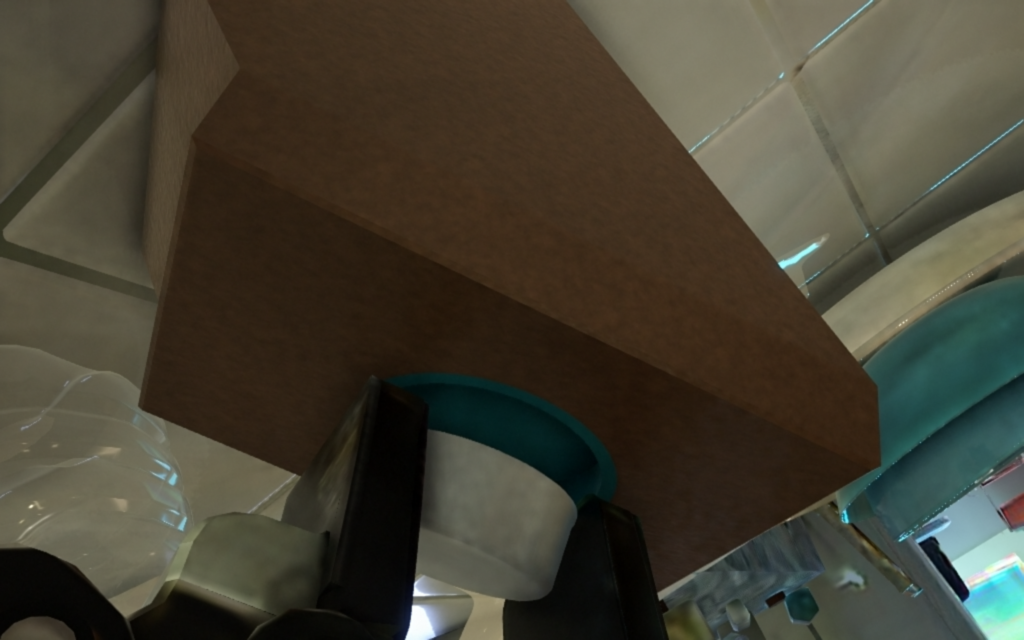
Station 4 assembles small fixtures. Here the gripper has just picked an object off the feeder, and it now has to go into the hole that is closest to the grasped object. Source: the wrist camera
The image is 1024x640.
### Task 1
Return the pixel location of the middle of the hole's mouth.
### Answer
[479, 458]
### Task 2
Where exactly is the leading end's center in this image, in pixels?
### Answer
[471, 479]
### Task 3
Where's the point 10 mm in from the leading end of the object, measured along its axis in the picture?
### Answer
[443, 554]
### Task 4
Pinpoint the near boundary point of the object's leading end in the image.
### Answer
[481, 441]
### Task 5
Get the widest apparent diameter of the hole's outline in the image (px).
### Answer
247
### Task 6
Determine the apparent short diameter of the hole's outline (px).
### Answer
124
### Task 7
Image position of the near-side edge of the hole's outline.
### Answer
[499, 390]
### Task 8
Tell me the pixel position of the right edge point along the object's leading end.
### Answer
[576, 517]
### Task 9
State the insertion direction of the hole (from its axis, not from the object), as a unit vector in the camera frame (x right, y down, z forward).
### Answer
[0.22, -0.74, 0.63]
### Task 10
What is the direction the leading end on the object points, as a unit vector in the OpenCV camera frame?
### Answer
[0.32, -0.82, 0.47]
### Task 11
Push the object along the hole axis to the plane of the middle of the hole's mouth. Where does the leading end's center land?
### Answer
[481, 446]
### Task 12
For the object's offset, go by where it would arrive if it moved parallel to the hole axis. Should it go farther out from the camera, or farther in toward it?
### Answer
Farther out from the camera, 3.0 mm.
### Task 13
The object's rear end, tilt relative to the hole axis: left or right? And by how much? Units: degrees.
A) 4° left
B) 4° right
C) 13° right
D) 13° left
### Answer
A
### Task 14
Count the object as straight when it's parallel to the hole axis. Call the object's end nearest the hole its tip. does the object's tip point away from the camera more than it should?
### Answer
no
